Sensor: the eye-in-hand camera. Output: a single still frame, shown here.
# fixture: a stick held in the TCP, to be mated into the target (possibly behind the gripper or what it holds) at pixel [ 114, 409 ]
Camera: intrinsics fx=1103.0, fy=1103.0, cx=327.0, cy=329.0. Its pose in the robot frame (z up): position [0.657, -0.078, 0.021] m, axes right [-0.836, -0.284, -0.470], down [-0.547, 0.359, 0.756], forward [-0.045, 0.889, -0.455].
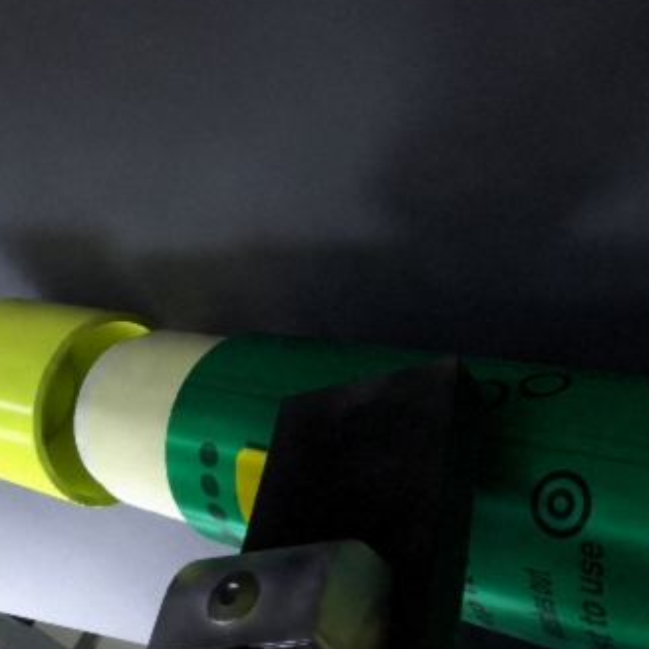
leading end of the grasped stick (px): (139, 414)
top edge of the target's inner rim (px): (136, 323)
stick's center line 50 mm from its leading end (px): (386, 467)
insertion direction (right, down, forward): [-0.77, -0.10, 0.62]
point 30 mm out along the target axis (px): (256, 441)
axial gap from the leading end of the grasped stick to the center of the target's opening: 3.9 mm
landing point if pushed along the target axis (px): (123, 410)

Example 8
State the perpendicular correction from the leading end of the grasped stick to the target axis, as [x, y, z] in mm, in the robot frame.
[1.0, -1.0, 1.0]

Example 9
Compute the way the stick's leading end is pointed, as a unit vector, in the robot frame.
[0.62, 0.78, -0.03]

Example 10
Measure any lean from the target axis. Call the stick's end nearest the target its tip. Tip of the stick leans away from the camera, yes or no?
Yes

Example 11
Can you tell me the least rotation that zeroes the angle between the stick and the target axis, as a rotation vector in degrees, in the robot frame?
[1, -1, -4]

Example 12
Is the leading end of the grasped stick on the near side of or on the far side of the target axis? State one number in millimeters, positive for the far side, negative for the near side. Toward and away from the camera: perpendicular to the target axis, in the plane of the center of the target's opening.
1.7

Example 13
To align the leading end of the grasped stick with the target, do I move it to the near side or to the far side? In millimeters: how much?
near side, 1.7 mm
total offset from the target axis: 1.7 mm
